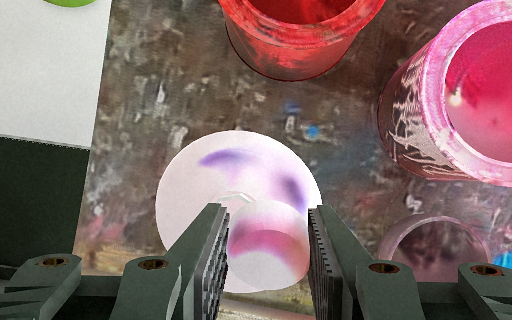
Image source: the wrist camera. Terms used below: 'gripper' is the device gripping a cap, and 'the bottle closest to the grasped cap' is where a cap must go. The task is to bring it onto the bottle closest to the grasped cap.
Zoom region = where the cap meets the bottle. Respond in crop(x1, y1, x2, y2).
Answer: crop(120, 90, 350, 320)
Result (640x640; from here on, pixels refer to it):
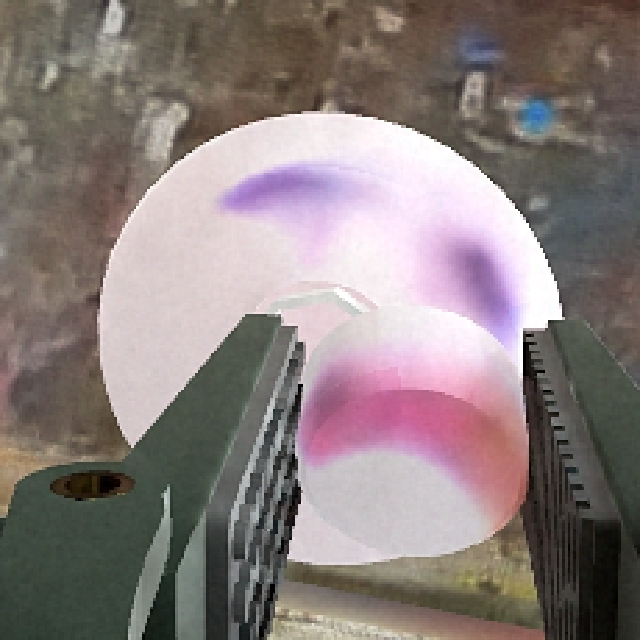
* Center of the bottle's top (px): [315, 369]
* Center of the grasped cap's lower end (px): [412, 397]
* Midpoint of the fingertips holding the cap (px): [412, 416]
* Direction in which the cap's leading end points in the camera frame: [0.03, -0.44, 0.90]
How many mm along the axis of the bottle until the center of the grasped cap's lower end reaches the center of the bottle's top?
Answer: Can't tell exactly from nearly end-on: roughly 18 to 41 mm. A look from the side would settle it.
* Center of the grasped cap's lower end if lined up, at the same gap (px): [302, 393]
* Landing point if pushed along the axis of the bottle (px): [412, 373]
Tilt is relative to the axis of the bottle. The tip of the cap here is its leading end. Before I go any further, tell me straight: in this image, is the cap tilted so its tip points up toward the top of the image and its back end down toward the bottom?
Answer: Yes
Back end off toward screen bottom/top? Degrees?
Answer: Toward screen bottom, 26.5°
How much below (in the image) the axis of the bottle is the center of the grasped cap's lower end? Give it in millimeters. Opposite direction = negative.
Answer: 0.6
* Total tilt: 26.5°
